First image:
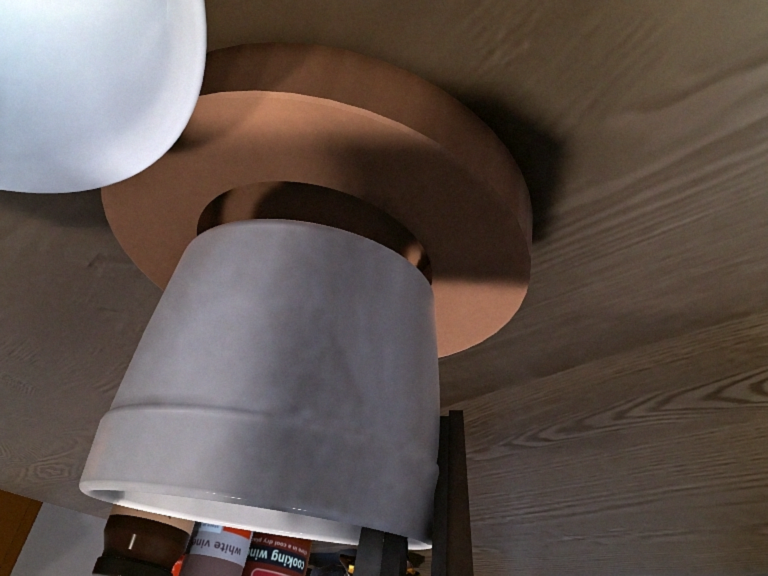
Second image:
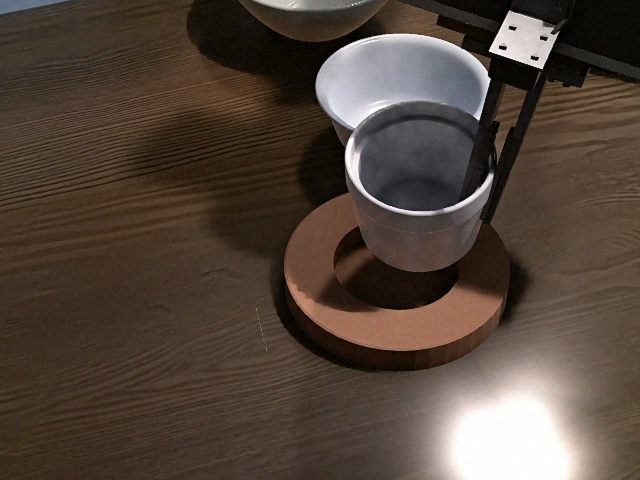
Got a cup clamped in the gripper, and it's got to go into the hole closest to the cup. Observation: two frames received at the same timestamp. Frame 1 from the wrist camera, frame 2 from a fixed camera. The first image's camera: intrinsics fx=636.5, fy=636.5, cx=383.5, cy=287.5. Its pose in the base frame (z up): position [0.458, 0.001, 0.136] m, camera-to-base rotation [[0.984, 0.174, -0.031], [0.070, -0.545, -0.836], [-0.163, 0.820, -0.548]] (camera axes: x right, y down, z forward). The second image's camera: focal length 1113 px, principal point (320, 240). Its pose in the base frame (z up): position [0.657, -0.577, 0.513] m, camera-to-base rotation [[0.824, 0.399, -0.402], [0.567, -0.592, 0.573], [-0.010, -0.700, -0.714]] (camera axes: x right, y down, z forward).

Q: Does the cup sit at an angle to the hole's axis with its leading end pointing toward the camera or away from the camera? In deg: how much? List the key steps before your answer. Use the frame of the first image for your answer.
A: If it were straight, the cup would be seen about 58° from end-on
It's seen about 65° from end-on
Its rear end leans 65 - 58 = 7° away from the camera, so its leading end points toward the camera
=> Toward, 7°

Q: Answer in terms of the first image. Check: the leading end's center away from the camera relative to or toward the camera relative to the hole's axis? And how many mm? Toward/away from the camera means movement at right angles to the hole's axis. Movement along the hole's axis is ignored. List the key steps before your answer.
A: The first image: leading end at (311, 280), hole at (314, 264)
The second image: leading end at (419, 225), hole at (396, 261)
Let g be the gap along the axis, d the offset away from the first image's camera, and s the offset to the right in the first image
s ≈ 0.6 mm
In the first image it looks 4.5 mm out along the axis: 0.83 g + 0.56 d = 4.5
In the second image it looks 22.5 mm out along the axis: 0.69 g - 0.56 d - 0.46 s = 22.5
Solving: g = 17.9 mm, d = -18.6 mm
=> Toward, 18.6 mm

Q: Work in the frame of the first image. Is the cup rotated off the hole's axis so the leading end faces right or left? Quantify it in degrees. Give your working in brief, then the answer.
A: Leading end at (311, 280)
50 mm back along its center line: (275, 457)
If it were straight, that would be at (265, 448)
The difference has a component of 12.4 px right
At about 4.06 px/mm, that's 12.4 / 4.06 = 3.1 mm
Its rear end leans asin(3.1 / 50) = 4° that way, so its leading end points left
=> Left, 4°
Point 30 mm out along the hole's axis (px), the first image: (292, 345)
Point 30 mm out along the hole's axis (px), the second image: (398, 226)
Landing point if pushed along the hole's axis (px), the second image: (417, 246)
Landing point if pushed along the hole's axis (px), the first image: (325, 232)

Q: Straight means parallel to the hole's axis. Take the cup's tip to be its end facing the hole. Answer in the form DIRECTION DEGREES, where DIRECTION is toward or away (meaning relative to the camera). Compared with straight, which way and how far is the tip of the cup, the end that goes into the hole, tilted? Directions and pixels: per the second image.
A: away 8

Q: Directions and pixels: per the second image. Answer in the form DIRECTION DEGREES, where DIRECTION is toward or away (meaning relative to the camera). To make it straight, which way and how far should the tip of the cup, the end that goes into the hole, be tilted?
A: toward 8
